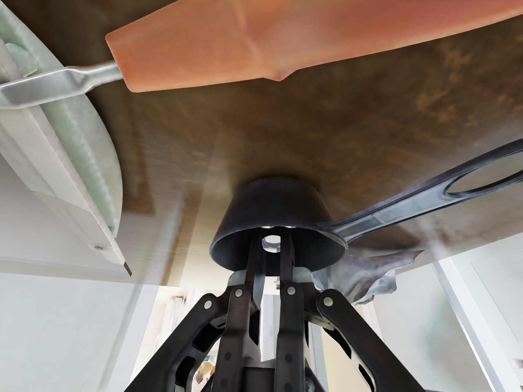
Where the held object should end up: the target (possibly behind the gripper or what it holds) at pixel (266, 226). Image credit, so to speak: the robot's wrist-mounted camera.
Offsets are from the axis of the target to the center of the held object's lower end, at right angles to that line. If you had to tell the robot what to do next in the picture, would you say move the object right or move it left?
I'd say move it left.
